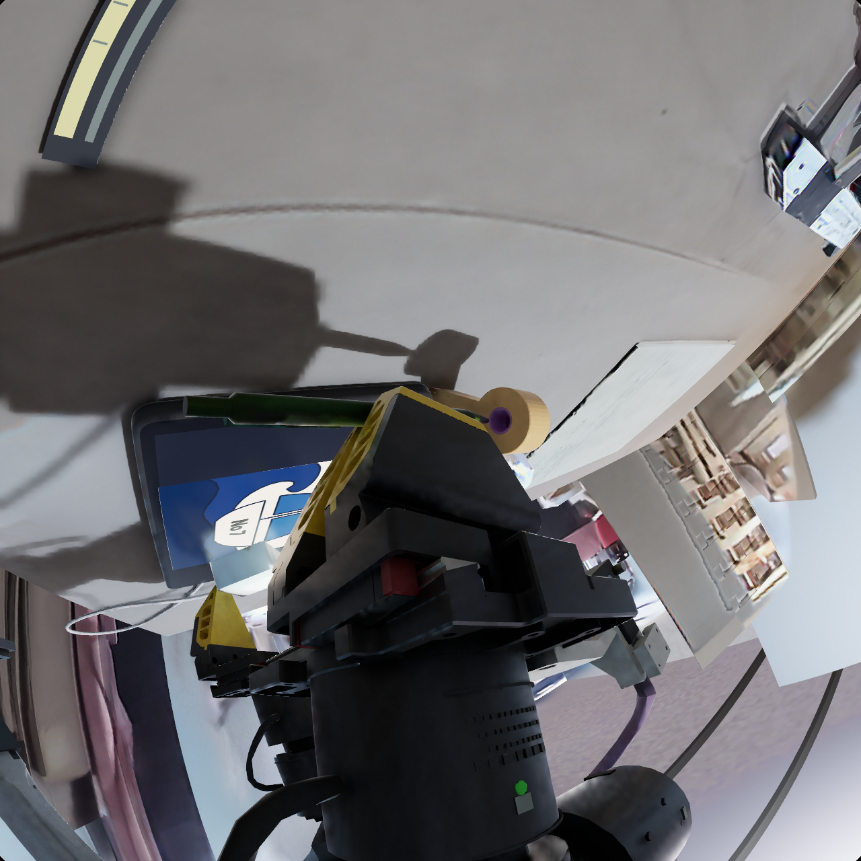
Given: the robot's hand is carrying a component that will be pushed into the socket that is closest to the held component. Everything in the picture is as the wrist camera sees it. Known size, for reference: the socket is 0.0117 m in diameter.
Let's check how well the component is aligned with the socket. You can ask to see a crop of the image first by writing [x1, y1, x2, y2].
[430, 370, 530, 470]
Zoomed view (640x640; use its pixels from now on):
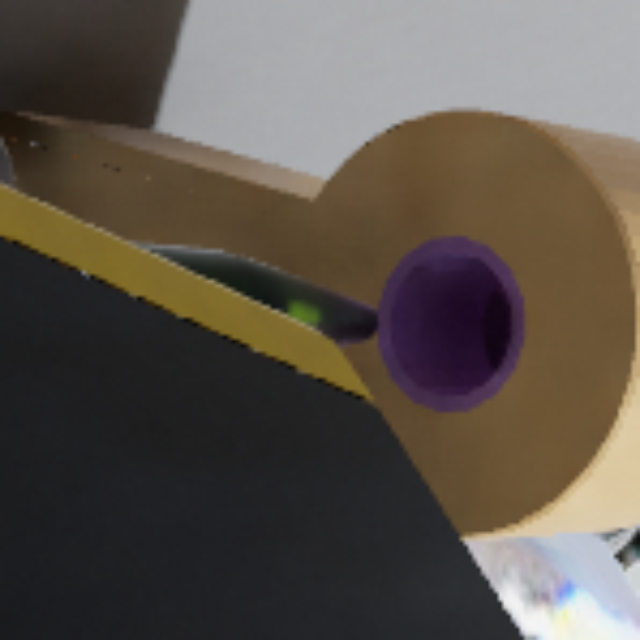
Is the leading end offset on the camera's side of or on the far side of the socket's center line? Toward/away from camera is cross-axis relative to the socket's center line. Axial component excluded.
Far side
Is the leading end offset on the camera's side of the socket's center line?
No
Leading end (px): (370, 322)
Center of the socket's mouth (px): (449, 324)
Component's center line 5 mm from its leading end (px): (335, 320)
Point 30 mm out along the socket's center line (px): (230, 311)
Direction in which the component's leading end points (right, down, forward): [0.67, 0.01, 0.74]
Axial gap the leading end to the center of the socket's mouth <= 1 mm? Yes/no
No
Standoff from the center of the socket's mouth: 6.1 mm
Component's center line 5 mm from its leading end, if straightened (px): (335, 320)
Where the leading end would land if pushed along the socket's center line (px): (411, 325)
